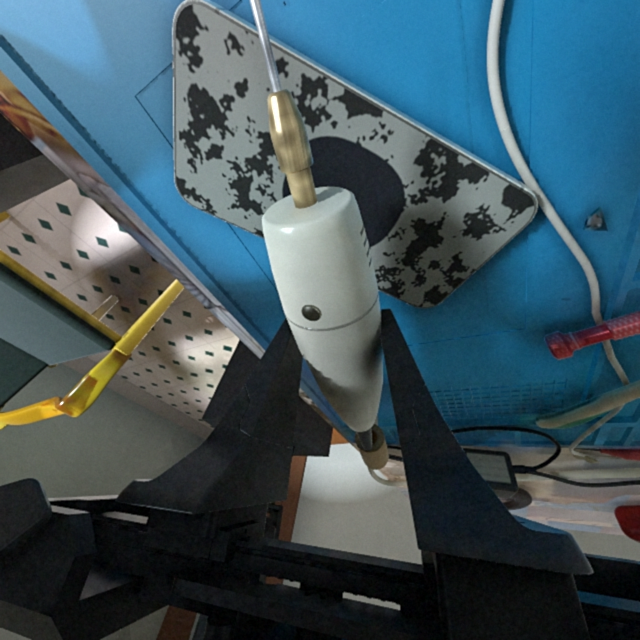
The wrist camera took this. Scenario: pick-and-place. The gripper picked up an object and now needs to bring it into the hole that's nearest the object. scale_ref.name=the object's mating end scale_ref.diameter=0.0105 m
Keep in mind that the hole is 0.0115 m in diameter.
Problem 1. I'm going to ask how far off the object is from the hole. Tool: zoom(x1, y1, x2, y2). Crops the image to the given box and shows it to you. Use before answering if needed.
zoom(320, 390, 420, 490)
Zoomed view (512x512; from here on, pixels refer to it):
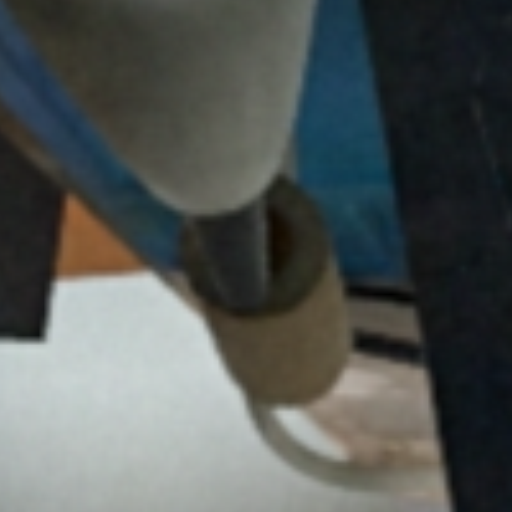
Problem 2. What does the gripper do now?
Swing the object's back end 2 deg to the left and 2 deg toward the viewer, pivoting on its leading end. Shift the object 3 mm to the right and 7 mm away from the viewer. Then guide it straight in.
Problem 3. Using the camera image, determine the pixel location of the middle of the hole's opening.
(252, 241)
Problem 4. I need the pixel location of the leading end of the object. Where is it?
(244, 290)
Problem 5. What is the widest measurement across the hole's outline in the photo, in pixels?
85 px
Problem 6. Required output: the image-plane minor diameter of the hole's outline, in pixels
82 px
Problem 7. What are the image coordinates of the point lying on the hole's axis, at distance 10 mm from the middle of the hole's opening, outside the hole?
(243, 211)
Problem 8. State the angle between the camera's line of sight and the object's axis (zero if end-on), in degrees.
23 deg
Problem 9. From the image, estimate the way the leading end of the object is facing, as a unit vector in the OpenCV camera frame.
[0.22, 0.72, 0.65]
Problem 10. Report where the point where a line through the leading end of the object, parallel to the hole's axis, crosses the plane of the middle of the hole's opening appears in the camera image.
(246, 296)
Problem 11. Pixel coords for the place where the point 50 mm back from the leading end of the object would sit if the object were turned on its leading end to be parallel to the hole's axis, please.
(186, 121)
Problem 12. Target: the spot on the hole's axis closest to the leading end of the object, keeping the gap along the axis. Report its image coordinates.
(250, 235)
